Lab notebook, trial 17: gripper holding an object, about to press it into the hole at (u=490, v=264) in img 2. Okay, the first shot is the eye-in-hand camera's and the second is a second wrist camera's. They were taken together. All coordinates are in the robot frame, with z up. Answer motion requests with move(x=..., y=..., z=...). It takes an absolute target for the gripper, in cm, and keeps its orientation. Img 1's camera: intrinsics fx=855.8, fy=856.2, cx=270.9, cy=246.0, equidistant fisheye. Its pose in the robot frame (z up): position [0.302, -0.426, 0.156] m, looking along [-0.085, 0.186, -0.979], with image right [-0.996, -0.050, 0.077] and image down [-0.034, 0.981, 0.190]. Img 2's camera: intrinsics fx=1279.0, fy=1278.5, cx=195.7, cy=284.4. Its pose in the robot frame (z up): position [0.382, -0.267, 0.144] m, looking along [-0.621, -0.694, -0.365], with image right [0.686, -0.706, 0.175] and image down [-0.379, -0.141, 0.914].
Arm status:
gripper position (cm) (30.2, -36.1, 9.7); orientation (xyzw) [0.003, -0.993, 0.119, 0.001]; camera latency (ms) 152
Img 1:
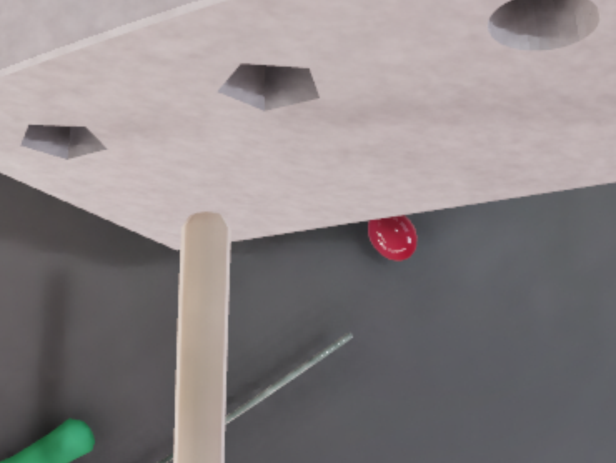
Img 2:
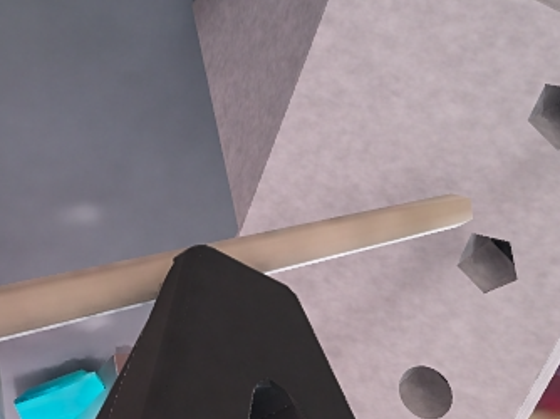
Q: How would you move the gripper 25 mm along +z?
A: move(x=30.2, y=-36.1, z=12.2)

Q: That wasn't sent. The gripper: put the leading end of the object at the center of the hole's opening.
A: move(x=29.7, y=-37.3, z=10.1)
